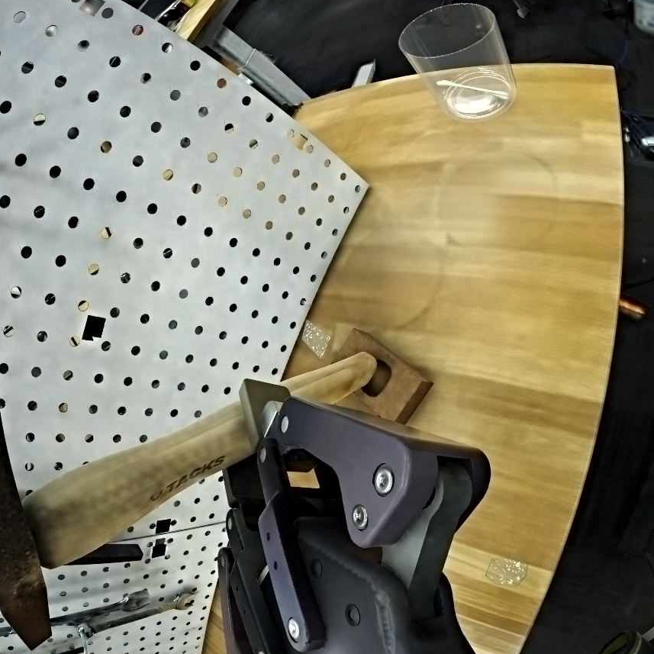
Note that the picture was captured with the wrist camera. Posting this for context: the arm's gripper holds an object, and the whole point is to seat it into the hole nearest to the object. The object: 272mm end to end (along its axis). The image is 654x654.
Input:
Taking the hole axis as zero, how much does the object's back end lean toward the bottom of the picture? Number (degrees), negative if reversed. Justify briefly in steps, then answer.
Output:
Leading end at (362,368)
50 mm back along its center line: (337,381)
If it were straight, that would be at (324,361)
The difference has a component of 17.2 px toward the bottom of the picture
At about 1.5 px/mm, that's 17.2 / 1.5 = 11.5 mm
Its back end leans asin(11.5 / 50) = 13° that way, so its leading end points toward the top of the picture
Answer: 13
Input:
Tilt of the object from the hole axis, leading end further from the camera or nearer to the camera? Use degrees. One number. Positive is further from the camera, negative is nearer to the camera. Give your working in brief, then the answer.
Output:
Leading end at (362,368)
50 mm back along its center line: (337,381)
If it were straight, that would be at (324,361)
The difference has a component of 13.7 px nearer to the camera
At about 1.2 px/mm, that's 13.7 / 1.2 = 11.4 mm
Its back end leans asin(11.4 / 50) = 13° that way, so its leading end points further from the camera
Answer: 13
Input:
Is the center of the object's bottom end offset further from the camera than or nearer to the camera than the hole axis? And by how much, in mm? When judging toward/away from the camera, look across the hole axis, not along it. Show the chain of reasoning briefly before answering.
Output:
Leading end at (362,368), hole at (375,378)
Gap along the axis ≈ 12.2 mm
Pushed straight in, it lands at (370,370)
Its miss has a component of 6.1 px further from the camera
Scale that way ≈ 1.07 px/mm
Offset = 6.1 / 1.07 = 5.7 mm
Answer: 5.7 mm further
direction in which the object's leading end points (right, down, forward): [0.28, -0.19, 0.94]
